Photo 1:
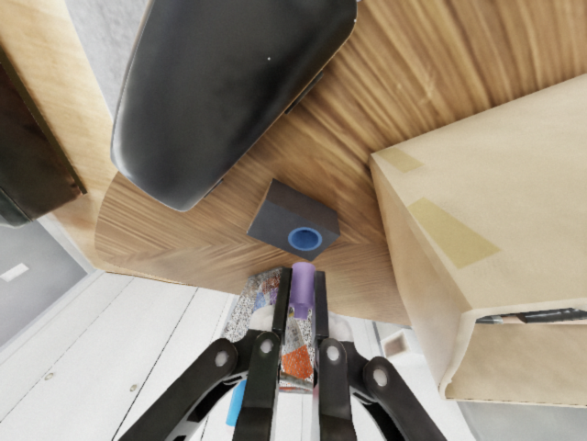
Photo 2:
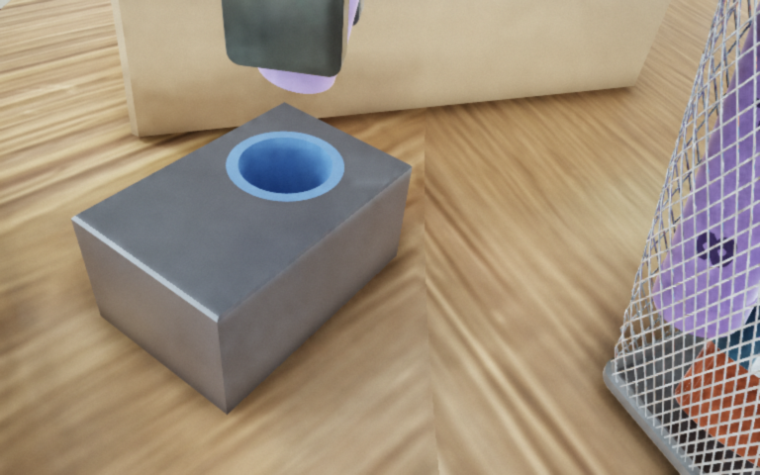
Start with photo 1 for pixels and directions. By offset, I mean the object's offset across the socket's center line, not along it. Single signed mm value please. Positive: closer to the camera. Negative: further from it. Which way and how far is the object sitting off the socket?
-2.0

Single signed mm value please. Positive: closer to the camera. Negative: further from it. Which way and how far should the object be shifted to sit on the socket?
2.0

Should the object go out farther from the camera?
No

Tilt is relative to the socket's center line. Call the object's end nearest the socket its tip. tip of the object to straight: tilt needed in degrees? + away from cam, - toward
+10.9°

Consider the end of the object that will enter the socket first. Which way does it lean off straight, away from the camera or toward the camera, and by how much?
Toward the camera, 10.9°

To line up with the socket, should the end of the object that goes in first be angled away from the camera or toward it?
away
